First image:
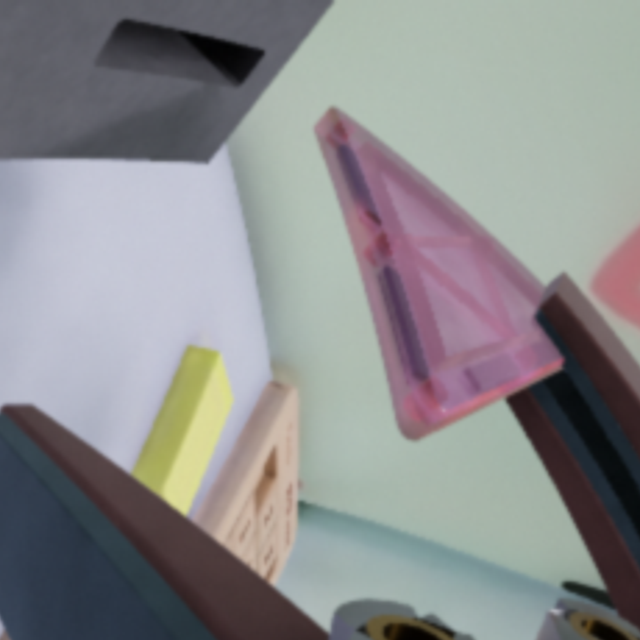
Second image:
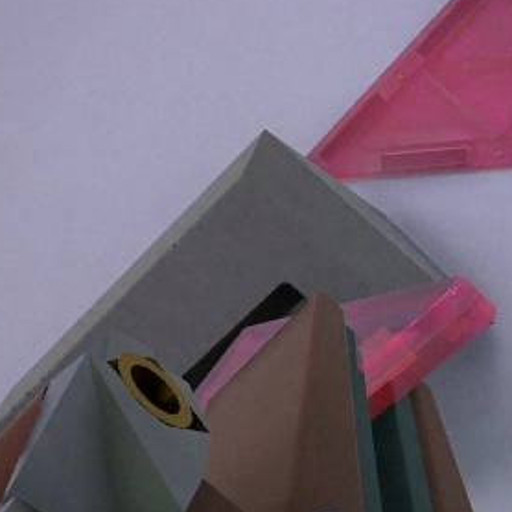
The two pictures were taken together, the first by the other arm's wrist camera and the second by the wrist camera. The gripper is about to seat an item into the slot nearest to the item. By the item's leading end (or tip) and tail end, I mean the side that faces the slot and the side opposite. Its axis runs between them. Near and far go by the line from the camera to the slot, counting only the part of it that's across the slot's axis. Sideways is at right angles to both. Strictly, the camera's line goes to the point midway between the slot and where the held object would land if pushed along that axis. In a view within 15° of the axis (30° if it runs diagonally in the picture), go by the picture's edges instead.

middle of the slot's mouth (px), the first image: (187, 56)
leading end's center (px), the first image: (323, 116)
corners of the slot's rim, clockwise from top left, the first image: (120, 18), (267, 51), (238, 88), (91, 66)
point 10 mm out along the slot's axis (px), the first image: (228, 96)
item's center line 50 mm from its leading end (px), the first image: (523, 365)
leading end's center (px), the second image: (258, 339)
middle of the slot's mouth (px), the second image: (231, 364)
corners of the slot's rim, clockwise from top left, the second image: (144, 411), (285, 279), (324, 313), (181, 442)
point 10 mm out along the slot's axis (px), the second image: (220, 394)
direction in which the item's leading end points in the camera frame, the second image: [0.17, -0.35, 0.92]
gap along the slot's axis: 16.8 mm
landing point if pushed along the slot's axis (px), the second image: (274, 291)
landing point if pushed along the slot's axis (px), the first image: (256, 49)

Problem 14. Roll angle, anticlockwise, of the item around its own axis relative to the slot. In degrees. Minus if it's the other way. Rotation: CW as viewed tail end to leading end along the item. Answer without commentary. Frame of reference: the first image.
-1

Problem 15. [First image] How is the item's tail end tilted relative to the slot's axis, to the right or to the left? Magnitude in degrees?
right, 1°

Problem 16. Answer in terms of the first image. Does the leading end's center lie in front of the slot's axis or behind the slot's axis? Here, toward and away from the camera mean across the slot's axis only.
behind

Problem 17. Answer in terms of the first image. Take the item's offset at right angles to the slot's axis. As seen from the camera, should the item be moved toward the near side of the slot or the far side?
near
